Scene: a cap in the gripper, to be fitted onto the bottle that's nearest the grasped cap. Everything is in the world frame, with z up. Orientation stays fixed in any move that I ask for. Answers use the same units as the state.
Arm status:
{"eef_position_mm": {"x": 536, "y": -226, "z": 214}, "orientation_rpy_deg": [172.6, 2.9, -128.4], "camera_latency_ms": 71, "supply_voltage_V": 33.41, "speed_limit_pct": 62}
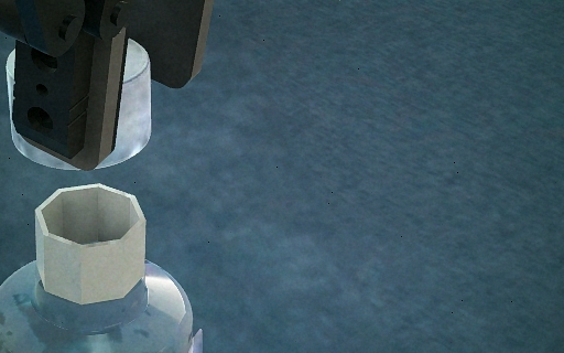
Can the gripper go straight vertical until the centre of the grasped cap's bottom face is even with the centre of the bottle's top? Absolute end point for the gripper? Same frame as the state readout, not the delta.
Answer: {"x": 536, "y": -226, "z": 193}

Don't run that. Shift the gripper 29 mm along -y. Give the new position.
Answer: {"x": 536, "y": -255, "z": 214}
